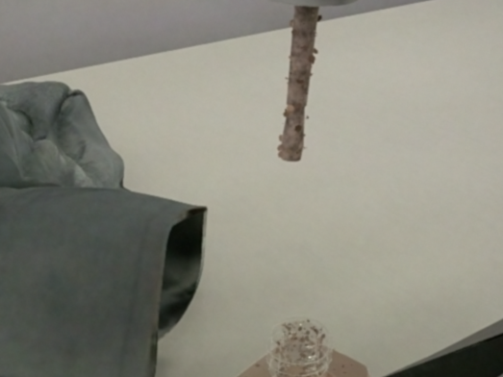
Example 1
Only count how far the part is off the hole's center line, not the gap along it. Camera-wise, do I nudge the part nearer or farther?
farther

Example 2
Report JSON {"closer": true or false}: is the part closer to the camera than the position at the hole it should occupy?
{"closer": true}

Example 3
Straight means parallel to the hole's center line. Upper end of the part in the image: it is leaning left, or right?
right

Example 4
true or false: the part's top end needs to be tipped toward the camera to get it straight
true

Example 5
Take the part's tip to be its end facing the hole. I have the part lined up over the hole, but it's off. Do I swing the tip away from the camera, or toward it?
Away from the camera.

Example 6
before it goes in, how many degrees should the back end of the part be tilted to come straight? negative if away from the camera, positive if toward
+3°

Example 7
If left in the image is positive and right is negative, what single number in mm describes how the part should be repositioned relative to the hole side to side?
-3.7 mm

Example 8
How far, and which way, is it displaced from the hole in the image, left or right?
3.7 mm left

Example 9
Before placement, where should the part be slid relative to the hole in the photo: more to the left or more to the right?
It should be slid more to the right.
